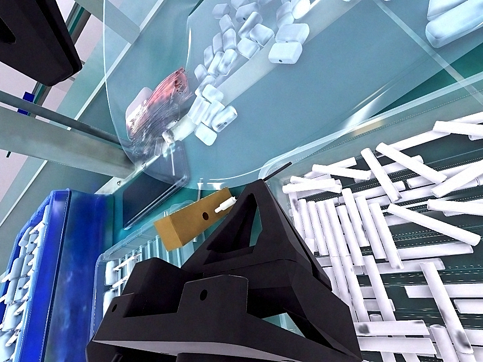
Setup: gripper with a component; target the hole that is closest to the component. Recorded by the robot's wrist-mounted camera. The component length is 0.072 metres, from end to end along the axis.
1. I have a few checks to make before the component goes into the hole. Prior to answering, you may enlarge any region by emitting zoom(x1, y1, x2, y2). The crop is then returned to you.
zoom(170, 150, 270, 250)
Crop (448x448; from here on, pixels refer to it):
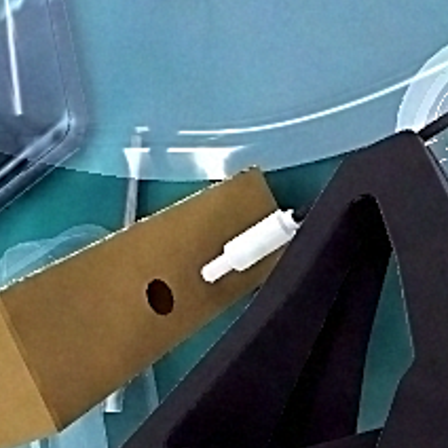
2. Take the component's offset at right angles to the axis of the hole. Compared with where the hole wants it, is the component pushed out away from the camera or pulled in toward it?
Pushed out
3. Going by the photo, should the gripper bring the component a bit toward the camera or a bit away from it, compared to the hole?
A bit toward the camera, 6 mm.
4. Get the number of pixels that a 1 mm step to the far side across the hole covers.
3.8
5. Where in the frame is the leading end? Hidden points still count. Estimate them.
[206, 275]
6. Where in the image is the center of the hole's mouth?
[160, 297]
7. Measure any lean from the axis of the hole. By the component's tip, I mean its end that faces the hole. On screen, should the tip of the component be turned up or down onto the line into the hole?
up
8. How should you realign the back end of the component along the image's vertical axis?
Tilt it down
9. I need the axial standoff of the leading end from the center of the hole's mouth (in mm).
7 mm
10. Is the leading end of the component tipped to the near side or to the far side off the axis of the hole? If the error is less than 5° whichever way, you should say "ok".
near side
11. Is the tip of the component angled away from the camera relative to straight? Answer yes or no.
no
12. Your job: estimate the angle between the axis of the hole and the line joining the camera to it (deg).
48°
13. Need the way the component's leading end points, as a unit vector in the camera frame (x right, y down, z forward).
[-0.79, 0.53, 0.30]
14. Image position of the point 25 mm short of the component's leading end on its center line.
[313, 206]
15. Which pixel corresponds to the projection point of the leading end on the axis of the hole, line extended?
[187, 285]
